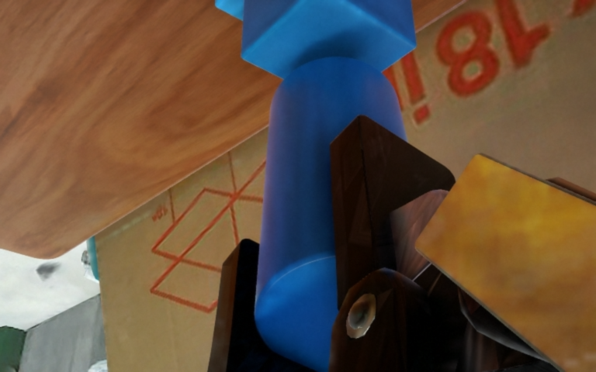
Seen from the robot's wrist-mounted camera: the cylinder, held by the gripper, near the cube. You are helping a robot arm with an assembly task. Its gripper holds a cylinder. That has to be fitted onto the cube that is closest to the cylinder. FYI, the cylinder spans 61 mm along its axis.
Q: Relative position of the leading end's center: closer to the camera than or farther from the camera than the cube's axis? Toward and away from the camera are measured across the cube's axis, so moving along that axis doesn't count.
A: Farther
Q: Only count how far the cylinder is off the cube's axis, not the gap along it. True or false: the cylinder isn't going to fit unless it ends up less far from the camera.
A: True
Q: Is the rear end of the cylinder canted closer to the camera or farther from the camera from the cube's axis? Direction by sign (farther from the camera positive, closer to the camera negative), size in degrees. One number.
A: -22
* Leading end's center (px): (334, 114)
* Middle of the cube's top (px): (328, 53)
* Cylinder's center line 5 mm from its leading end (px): (335, 125)
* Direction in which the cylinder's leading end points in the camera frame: [0.01, -0.62, 0.78]
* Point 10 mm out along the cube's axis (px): (329, 87)
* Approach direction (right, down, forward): [0.00, -0.87, 0.49]
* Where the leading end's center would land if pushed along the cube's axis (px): (332, 72)
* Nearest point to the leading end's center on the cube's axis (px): (329, 96)
